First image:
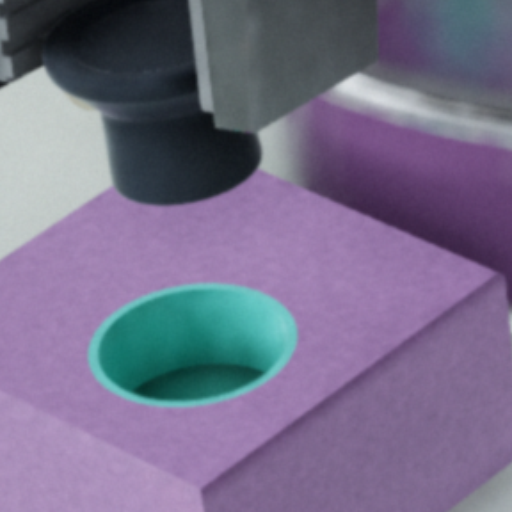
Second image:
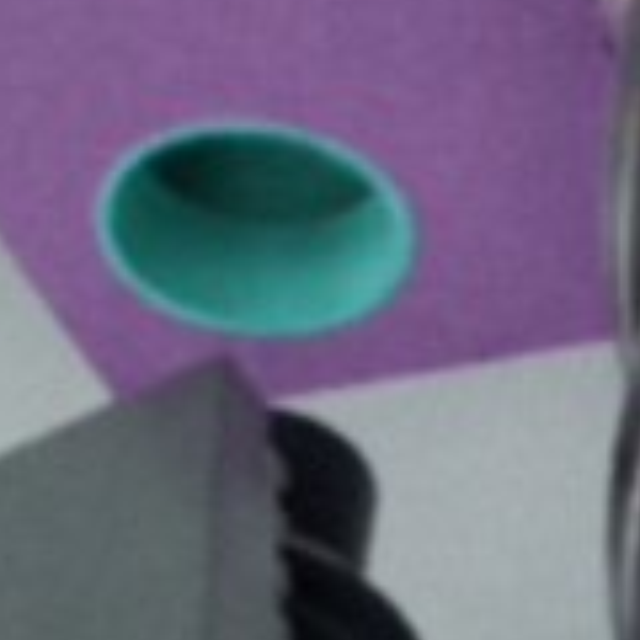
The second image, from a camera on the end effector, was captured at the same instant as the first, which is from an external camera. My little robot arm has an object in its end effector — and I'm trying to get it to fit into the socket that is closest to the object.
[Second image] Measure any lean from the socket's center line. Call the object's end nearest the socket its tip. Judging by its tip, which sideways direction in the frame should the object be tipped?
Left

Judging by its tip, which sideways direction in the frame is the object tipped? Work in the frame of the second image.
Right

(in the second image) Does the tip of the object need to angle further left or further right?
Further left

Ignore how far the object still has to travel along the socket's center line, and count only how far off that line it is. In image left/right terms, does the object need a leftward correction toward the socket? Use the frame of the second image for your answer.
Yes

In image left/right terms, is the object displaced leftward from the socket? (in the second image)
No

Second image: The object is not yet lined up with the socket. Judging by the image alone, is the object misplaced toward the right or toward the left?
Toward the right

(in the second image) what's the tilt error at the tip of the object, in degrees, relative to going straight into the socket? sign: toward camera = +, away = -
-6.4°
